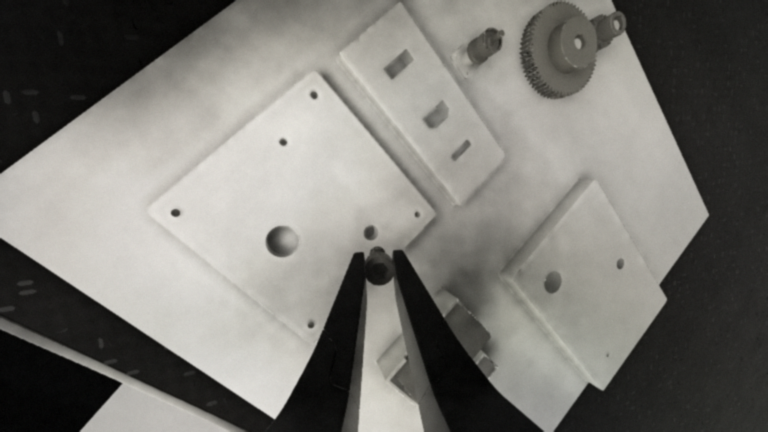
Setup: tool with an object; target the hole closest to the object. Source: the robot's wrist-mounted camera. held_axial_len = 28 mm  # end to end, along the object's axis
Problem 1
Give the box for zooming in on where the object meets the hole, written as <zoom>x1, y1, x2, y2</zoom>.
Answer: <zoom>320, 180, 420, 280</zoom>
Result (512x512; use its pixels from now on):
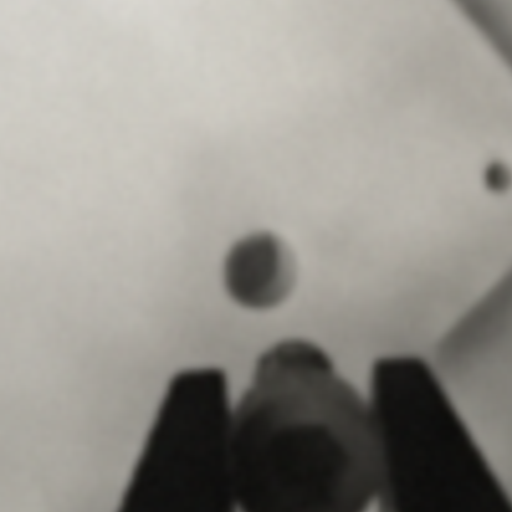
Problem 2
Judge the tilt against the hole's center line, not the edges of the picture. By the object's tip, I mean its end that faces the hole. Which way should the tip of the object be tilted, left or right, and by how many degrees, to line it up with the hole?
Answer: Left, 15 degrees
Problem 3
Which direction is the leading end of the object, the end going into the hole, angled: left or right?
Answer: right
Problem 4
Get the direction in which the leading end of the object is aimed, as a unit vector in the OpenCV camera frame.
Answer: [-0.06, -0.12, 0.99]
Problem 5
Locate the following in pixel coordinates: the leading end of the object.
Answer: (293, 377)
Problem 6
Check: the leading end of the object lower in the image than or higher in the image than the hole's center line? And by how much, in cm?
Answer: 0.7 cm lower
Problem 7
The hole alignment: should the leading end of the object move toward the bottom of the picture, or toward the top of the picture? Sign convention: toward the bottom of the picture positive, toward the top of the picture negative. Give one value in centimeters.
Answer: -0.7
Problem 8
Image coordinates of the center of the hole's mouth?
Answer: (262, 270)
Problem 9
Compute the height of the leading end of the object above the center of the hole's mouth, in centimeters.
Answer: 2.3
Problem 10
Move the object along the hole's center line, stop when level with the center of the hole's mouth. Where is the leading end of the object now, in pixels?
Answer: (236, 334)
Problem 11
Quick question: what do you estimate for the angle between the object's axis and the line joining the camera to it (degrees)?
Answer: 15
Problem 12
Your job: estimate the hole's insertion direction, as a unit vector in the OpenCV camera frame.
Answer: [-0.31, -0.09, 0.95]
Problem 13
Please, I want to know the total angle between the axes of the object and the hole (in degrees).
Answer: 15
